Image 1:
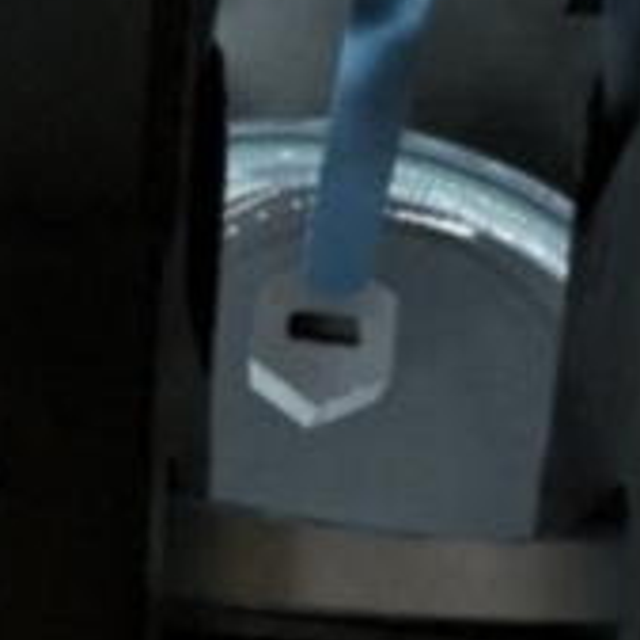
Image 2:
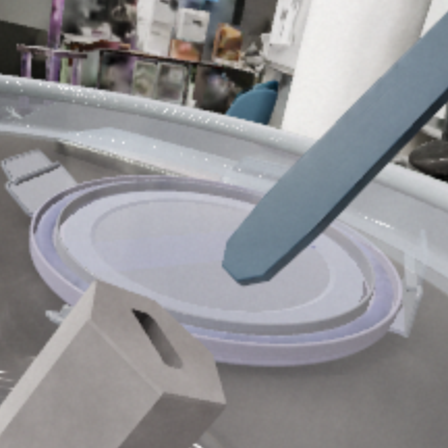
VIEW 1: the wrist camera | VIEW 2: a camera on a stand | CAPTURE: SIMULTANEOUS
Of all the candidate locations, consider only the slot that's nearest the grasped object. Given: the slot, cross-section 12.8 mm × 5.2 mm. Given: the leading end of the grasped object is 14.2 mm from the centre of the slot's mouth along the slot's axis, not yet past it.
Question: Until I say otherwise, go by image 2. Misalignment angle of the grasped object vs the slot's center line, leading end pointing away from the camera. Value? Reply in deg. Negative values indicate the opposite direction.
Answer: -8
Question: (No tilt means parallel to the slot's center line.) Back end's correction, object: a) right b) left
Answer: b
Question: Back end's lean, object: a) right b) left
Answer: a
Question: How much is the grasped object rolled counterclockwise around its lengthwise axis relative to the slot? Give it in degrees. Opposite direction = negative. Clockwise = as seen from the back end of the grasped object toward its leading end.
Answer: 3
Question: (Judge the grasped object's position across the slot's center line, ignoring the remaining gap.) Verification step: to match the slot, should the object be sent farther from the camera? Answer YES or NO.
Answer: NO
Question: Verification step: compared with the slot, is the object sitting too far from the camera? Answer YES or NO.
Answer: YES
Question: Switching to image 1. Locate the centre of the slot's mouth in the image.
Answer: (324, 327)
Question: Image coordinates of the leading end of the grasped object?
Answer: (334, 289)
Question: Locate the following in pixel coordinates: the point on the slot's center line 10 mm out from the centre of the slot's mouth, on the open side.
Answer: (327, 316)
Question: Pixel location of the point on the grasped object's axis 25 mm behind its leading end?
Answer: (344, 226)
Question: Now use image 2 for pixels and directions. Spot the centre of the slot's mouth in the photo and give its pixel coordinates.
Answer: (158, 338)
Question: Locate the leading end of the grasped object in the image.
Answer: (231, 276)
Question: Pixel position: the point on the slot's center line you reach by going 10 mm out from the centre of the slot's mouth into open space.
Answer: (197, 289)
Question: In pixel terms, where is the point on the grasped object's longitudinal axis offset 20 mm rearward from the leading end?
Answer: (325, 180)
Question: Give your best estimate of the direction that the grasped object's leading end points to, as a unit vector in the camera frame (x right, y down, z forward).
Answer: [-0.69, 0.72, 0.09]
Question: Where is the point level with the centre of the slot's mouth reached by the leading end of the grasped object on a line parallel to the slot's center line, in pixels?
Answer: (175, 345)
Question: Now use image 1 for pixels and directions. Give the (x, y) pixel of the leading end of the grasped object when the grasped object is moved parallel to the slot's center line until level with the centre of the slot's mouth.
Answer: (330, 307)
